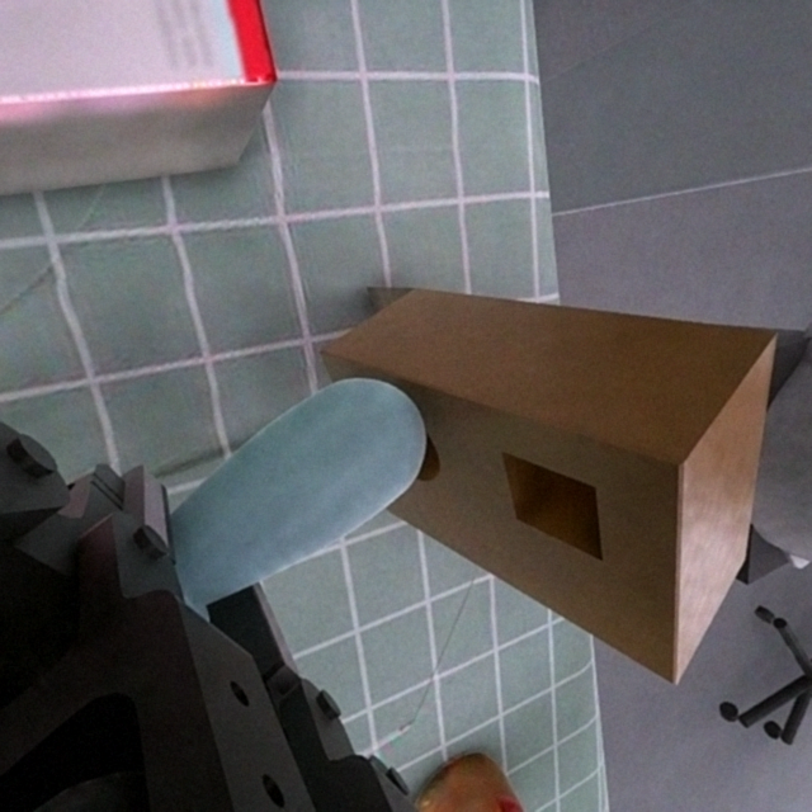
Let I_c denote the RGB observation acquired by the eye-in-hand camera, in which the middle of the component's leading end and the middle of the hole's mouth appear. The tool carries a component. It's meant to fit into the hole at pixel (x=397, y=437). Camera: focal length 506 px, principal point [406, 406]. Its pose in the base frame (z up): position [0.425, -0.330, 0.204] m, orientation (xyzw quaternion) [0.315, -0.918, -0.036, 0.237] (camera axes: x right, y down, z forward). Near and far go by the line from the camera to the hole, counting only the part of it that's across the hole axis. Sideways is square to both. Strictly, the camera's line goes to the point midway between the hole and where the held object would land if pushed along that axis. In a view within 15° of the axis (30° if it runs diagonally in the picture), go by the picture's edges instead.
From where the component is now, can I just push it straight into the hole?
Not yet. Swing the component's back end 4° toward the bottom of the picture and 6° to the near side, pivoting on its leading end. Shift the component 3.9 mm toward the bottom of the picture and 20.9 mm to the far side. Then guide it straight in.
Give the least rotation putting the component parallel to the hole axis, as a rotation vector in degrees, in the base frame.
[6, -3, 1]
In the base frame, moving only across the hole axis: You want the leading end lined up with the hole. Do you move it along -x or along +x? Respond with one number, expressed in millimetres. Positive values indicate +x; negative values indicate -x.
-10.5
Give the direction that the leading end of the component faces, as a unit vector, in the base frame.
[-0.40, -0.91, -0.13]
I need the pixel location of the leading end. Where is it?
[410, 407]
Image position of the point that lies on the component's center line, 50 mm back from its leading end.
[231, 533]
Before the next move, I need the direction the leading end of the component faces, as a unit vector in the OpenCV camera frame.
[0.76, -0.53, 0.37]
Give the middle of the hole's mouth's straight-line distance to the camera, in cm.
14.5 cm
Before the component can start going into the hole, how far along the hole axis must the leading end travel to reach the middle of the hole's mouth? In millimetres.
1.6 mm
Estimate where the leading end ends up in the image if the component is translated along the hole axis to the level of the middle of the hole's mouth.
[415, 403]
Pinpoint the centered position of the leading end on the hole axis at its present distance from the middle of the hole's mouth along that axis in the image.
[393, 440]
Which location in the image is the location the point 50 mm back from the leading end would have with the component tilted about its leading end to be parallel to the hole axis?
[240, 544]
